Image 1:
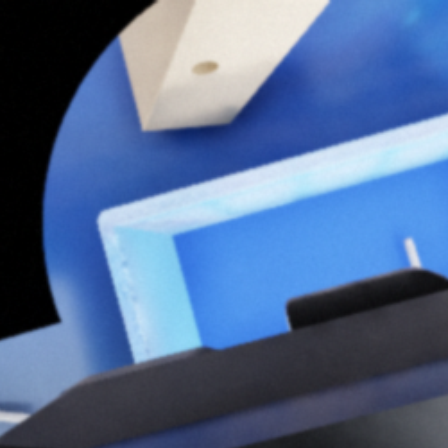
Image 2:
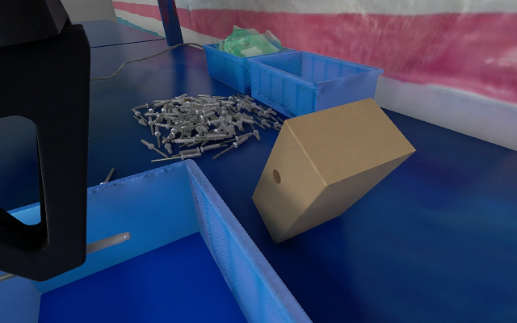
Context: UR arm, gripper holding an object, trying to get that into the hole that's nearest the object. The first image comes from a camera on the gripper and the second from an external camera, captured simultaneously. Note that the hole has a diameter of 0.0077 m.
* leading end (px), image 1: (289, 306)
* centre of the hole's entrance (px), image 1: (204, 68)
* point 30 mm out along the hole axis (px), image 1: (231, 173)
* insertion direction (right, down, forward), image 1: [-0.25, -0.97, 0.01]
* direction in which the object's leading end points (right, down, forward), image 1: [-0.24, -0.97, 0.03]
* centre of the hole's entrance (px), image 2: (276, 176)
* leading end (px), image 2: (131, 234)
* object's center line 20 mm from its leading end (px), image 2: (71, 254)
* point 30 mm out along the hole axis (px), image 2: (220, 195)
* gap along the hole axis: 69 mm
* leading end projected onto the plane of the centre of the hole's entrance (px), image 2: (284, 179)
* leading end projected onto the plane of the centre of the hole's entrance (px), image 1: (226, 58)
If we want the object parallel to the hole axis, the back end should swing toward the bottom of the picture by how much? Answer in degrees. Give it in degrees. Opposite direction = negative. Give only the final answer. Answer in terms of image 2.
0.9
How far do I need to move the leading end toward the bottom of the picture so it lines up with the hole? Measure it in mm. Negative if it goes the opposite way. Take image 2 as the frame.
-3
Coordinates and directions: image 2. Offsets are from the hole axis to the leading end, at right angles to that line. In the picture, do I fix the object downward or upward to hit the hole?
Fix it upward in the picture.
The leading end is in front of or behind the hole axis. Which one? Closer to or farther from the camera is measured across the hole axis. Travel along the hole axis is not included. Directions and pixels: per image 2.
in front
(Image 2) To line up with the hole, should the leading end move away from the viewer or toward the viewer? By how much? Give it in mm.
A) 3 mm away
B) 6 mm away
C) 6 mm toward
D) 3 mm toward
B
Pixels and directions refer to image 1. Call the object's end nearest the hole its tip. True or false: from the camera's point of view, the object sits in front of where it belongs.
True
